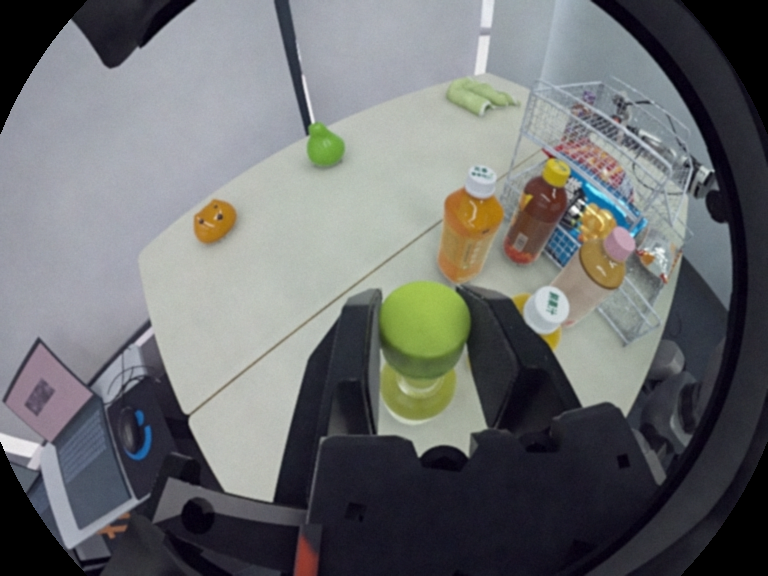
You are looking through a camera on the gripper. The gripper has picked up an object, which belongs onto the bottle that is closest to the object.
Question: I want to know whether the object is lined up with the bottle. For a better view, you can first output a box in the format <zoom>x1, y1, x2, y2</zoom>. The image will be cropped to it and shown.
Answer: <zoom>360, 290, 520, 450</zoom>
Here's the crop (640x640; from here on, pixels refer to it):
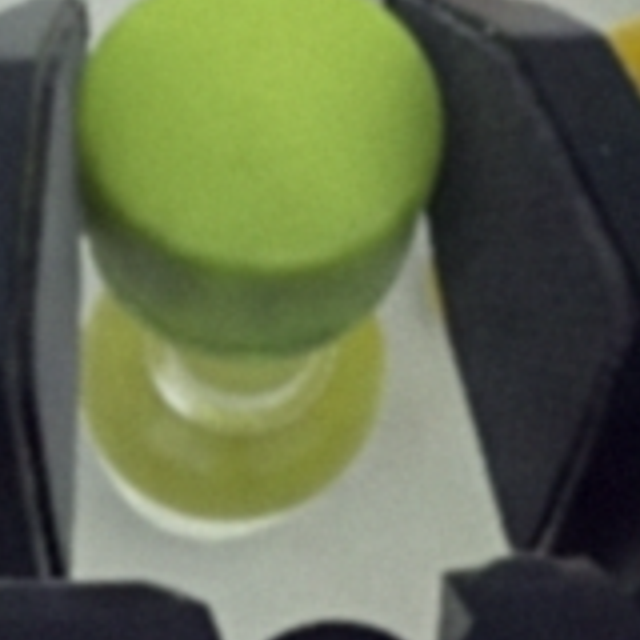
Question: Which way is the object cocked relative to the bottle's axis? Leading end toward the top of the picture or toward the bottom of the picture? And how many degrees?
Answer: 11° down
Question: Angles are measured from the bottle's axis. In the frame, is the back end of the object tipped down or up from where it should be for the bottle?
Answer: up
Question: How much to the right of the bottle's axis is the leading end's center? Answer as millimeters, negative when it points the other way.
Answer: -4.4
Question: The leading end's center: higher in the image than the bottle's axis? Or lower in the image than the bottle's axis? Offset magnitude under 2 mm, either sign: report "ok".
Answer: Lower
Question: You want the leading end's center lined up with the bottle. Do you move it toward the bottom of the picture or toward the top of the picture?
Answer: Up
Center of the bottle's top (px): (247, 317)
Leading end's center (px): (248, 212)
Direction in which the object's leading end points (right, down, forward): [0.06, 0.63, 0.77]
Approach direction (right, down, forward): [0.07, 0.48, 0.87]
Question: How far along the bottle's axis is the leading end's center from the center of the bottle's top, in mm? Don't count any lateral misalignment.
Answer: Can't tell exactly when looking along the axis: about 60 to 78 mm. A side view would help.
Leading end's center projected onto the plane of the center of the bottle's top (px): (219, 356)
